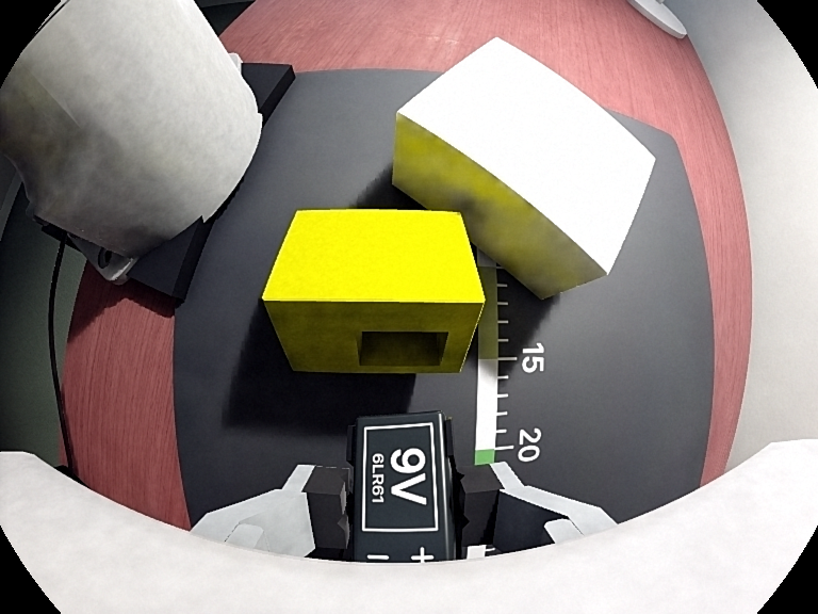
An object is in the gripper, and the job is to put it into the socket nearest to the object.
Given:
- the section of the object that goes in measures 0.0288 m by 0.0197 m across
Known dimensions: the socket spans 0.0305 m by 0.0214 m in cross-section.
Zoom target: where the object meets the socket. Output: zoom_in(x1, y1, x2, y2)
zoom_in(210, 254, 570, 614)
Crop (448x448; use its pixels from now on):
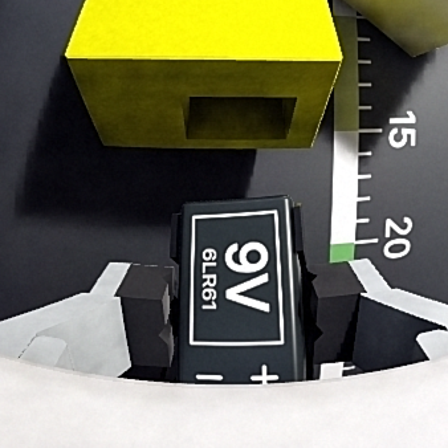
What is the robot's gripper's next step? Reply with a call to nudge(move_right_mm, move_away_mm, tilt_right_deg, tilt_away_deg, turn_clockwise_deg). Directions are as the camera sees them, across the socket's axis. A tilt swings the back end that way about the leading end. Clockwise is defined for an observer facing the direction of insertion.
nudge(-0.5, 0.1, 1, -3, 13)
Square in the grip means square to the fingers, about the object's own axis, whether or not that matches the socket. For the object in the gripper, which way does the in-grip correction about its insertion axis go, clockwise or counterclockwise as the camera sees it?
clockwise
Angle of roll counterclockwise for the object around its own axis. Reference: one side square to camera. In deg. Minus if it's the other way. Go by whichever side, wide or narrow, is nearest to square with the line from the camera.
+11
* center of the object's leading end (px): [242, 206]
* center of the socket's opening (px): [238, 120]
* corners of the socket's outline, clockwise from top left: [180, 96], [297, 97], [286, 139], [186, 139]
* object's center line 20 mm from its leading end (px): [243, 286]
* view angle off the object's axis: 71 degrees
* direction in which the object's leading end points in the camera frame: [-0.02, -0.78, 0.63]
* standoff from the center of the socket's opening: 26.0 mm
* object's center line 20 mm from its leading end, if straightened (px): [244, 285]
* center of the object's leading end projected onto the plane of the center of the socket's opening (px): [239, 119]
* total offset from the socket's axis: 0.5 mm
